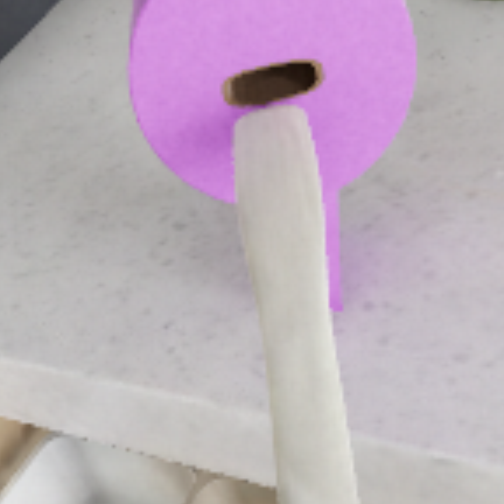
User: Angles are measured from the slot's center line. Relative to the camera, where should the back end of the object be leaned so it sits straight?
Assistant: Toward the camera
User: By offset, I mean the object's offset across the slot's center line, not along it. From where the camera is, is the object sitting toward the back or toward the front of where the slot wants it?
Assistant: back
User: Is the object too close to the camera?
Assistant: No.
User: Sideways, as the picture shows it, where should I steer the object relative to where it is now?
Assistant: Further right
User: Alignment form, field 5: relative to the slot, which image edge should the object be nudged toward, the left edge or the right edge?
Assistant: Right edge
